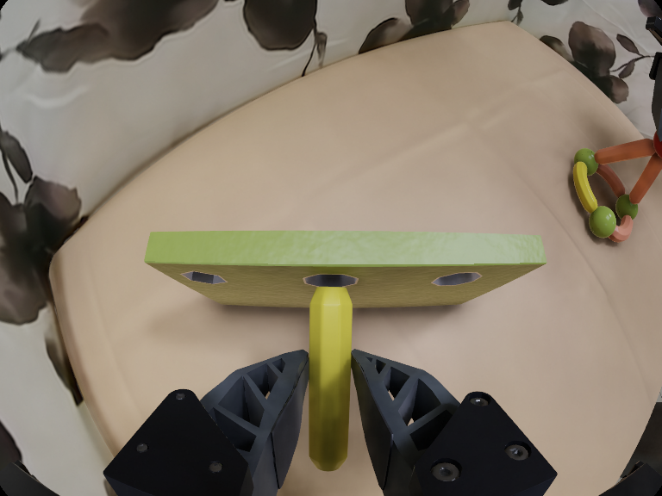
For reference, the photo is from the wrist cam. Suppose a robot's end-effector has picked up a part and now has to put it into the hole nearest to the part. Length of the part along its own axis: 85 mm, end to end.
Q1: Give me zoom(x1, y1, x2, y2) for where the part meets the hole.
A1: zoom(230, 230, 460, 460)
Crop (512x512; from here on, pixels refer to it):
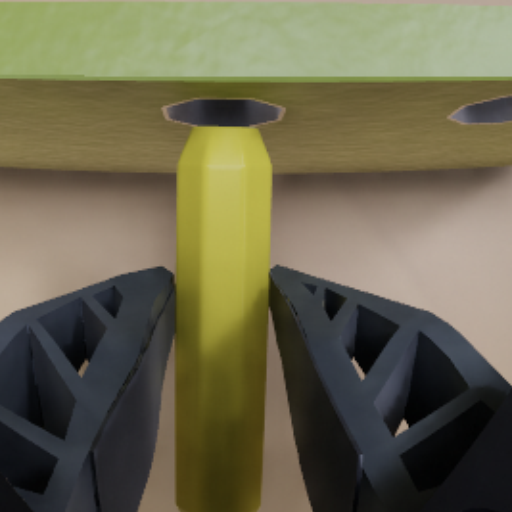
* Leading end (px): (225, 126)
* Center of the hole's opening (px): (223, 114)
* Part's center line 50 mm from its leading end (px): (220, 379)
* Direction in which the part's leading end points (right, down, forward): [0.02, -0.99, 0.16]
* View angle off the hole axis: 75.6 deg
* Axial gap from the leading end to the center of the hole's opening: 3.0 mm
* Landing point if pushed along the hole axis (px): (225, 111)

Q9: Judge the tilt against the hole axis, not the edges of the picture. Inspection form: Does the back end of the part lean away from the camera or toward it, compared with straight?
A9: The back end leans 12.1° away from the camera.

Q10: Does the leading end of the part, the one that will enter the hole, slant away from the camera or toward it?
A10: toward

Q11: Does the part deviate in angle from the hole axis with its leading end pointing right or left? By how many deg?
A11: Right, 0.9 deg

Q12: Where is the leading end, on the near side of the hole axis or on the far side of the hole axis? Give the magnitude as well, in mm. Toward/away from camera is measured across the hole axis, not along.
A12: Near side, 2.1 mm
